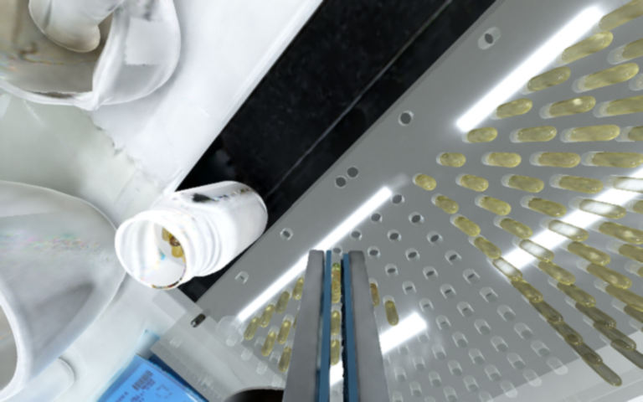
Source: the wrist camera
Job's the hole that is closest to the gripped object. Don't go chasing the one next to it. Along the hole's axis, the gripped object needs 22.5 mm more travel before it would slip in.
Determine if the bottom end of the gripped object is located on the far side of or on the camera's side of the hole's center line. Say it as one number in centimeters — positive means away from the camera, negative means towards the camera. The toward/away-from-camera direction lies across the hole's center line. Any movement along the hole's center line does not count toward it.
-0.45
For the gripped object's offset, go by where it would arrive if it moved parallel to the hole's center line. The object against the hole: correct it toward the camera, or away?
away
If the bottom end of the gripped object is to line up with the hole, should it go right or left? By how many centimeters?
0.08 cm left
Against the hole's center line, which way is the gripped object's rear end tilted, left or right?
right
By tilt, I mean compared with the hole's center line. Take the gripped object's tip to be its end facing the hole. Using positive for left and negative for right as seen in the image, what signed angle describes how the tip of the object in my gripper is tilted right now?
5°
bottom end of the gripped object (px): [336, 265]
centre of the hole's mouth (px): [336, 252]
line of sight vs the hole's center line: 27°
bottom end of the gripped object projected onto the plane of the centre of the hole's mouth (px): [339, 246]
